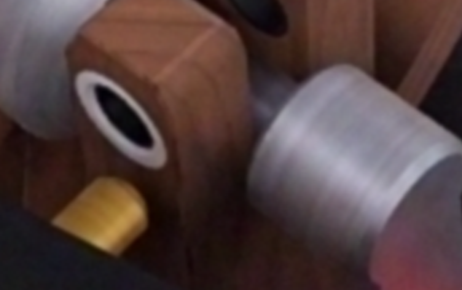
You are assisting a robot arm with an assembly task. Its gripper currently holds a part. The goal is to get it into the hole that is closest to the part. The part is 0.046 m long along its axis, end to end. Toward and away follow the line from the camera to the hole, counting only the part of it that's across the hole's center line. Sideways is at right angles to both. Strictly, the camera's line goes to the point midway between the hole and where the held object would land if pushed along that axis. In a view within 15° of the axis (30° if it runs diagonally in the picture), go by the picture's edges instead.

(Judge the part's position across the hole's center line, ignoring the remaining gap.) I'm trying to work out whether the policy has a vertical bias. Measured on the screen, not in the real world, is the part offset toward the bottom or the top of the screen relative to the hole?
Bottom
